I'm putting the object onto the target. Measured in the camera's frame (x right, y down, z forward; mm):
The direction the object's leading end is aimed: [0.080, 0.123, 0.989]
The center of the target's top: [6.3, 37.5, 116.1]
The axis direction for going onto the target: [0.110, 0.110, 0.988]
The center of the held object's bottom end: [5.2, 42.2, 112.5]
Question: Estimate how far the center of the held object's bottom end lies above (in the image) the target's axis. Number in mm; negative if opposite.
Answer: -5.1

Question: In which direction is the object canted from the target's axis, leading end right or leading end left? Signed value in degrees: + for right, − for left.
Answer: -1.7

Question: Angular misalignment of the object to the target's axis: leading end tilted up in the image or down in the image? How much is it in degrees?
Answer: down, 0.8°

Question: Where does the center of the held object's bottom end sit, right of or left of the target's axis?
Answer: left
